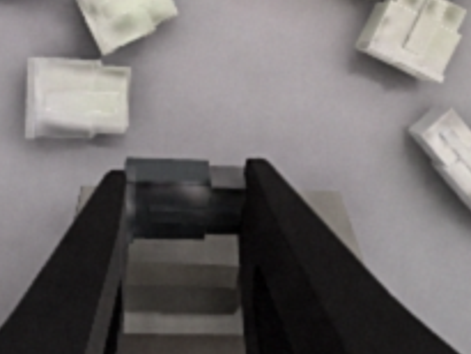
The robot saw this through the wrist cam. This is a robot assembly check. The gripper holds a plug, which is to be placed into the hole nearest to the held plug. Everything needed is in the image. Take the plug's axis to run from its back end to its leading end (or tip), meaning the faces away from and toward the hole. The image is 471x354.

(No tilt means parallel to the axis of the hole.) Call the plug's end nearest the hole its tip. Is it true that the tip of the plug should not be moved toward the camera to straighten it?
Yes
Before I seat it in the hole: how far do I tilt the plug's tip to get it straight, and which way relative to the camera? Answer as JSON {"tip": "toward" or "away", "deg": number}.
{"tip": "away", "deg": 7}
